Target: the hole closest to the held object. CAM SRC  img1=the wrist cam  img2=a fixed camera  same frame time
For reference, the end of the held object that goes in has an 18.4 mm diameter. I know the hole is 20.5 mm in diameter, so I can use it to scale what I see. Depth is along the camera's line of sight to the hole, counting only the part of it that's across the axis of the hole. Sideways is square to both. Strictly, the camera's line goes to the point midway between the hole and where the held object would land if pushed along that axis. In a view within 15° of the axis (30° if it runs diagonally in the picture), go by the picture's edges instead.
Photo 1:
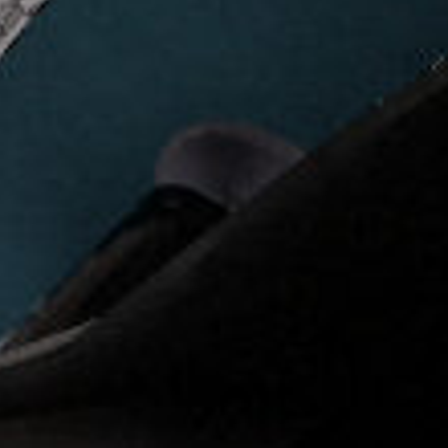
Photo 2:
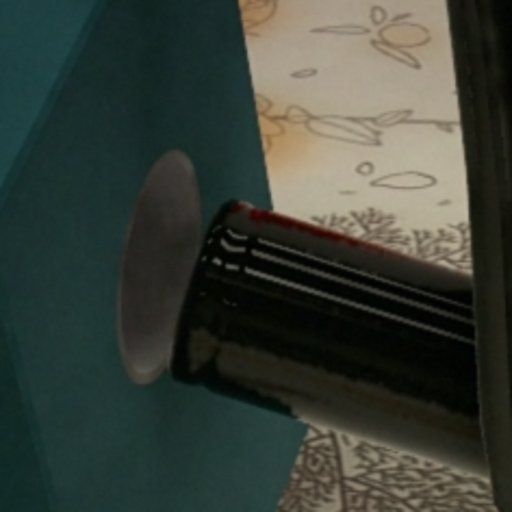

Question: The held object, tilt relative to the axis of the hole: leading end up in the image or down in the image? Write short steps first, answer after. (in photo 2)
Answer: Leading end at [194, 286]
20 mm back along its center line: [392, 349]
If it were straight, that would be at [393, 318]
The difference has a component of 31.7 px down in the image
At about 10.5 px/mm, that's 31.7 / 10.5 = 3.0 mm
Its back end leans asin(3.0 / 20) = 9° that way, so its leading end points up in the image
So: Up

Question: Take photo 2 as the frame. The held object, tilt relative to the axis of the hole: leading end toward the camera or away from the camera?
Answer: Toward

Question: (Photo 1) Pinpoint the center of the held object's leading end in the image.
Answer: [227, 256]

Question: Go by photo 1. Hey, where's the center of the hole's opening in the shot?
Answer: [256, 228]

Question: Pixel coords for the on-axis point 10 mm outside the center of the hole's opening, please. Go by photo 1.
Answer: [200, 293]

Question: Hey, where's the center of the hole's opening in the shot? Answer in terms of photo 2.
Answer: [160, 267]

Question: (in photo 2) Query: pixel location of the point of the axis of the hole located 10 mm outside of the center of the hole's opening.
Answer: [258, 283]

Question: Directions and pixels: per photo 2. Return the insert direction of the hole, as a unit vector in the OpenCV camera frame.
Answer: [-0.96, -0.15, 0.23]

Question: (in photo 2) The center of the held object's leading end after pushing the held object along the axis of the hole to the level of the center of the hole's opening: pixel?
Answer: [162, 281]

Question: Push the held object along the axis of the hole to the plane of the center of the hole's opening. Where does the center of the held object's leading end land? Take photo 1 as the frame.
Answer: [245, 236]

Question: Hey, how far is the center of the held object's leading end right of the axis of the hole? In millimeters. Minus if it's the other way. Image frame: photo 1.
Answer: -0.3
